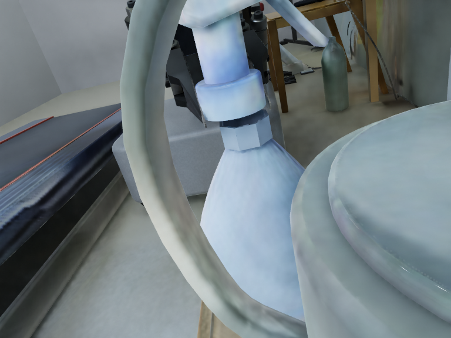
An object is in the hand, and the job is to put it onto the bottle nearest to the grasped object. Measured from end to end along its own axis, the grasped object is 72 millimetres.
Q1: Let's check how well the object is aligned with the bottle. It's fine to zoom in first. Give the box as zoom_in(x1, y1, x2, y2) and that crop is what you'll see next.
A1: zoom_in(110, 0, 330, 220)
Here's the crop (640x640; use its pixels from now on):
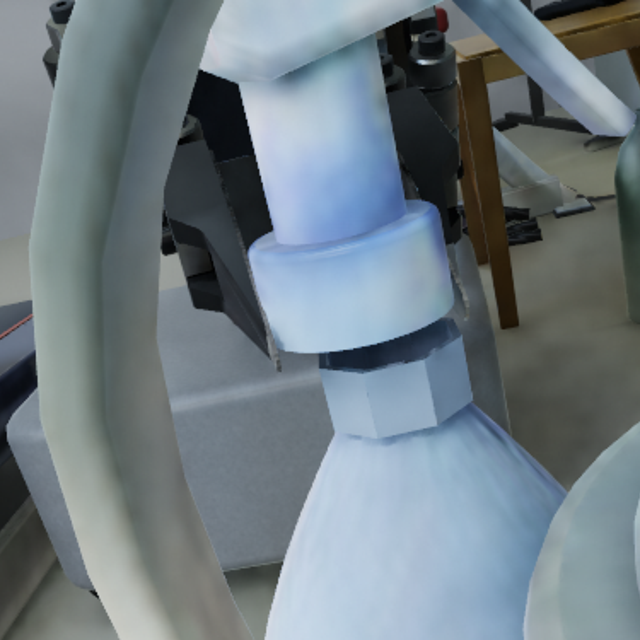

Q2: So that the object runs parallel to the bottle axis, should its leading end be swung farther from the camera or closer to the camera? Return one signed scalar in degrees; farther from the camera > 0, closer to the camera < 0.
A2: 0.8

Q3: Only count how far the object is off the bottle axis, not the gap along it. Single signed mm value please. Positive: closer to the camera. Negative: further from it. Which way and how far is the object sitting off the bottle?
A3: 3

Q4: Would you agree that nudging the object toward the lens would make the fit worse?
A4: Yes

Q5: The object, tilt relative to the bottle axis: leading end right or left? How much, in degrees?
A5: left, 0.9°

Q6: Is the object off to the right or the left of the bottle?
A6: It's off to the left.

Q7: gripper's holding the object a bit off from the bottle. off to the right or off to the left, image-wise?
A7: to the left

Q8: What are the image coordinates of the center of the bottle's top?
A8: [387, 343]

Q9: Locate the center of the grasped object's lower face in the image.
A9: [361, 317]

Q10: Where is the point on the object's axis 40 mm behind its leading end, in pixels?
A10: [308, 68]

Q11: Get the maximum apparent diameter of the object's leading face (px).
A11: 189 px

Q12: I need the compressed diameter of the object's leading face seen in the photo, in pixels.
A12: 53 px

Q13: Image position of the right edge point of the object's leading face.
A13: [453, 297]

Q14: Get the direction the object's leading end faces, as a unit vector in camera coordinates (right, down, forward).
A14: [0.21, 0.88, 0.43]

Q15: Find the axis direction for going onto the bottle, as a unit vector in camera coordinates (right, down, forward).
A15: [0.23, 0.87, 0.45]

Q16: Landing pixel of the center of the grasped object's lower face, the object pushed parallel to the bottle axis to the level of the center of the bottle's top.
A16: [369, 352]

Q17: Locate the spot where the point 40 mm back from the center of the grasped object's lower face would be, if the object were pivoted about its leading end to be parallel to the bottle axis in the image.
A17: [304, 70]
